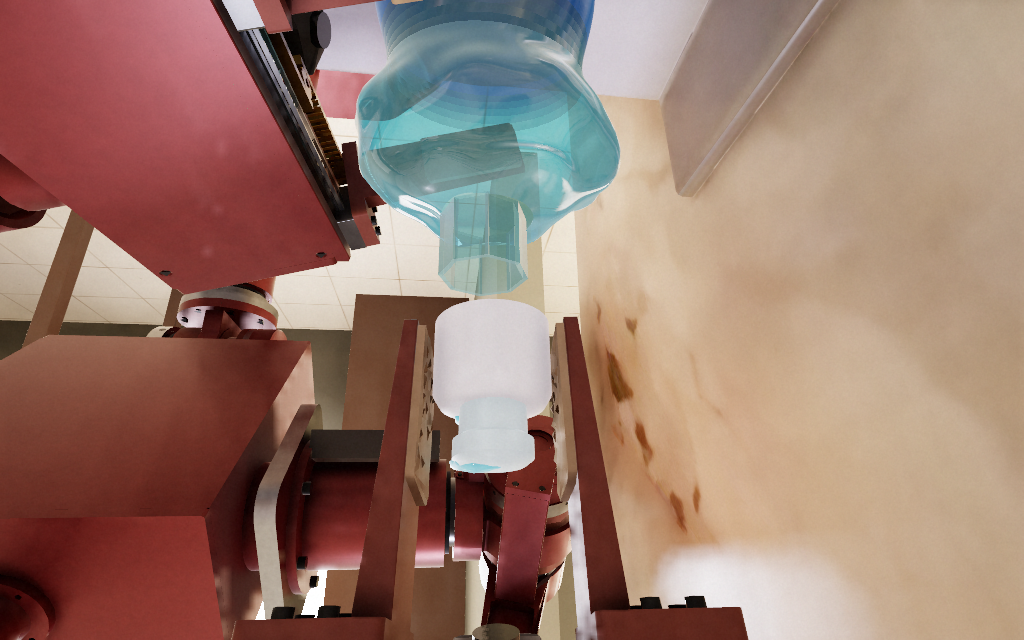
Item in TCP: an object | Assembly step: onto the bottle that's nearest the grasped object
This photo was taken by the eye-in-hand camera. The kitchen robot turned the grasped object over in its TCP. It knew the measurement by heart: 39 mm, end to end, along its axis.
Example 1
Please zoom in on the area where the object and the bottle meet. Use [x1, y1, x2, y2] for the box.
[330, 200, 670, 540]
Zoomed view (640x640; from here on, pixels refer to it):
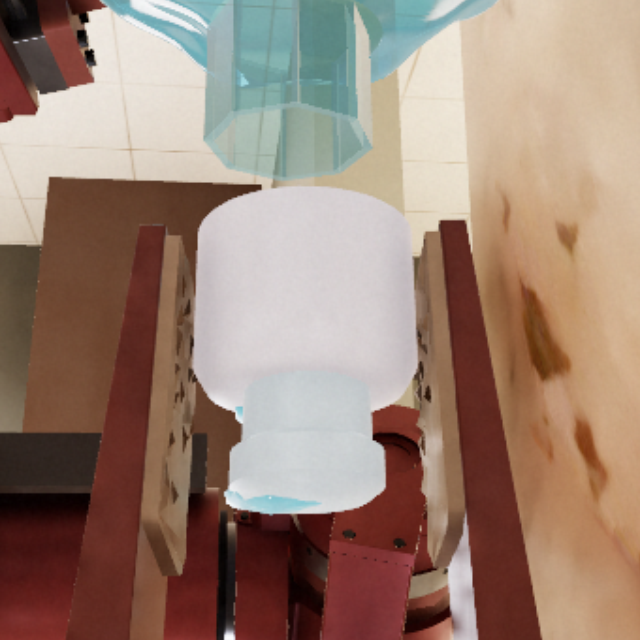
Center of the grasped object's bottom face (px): [305, 239]
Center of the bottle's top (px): [289, 144]
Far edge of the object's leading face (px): [304, 283]
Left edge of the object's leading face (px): [198, 239]
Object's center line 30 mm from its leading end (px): [306, 441]
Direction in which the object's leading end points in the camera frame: [-0.02, -0.88, 0.47]
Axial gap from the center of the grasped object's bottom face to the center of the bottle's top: 16 mm
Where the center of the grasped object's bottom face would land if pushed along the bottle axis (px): [304, 143]
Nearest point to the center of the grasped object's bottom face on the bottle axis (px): [289, 239]
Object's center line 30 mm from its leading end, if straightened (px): [306, 445]
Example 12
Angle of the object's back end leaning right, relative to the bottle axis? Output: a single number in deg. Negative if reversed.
0
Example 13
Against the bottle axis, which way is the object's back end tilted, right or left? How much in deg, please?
0°
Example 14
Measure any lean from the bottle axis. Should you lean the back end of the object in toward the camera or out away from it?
away
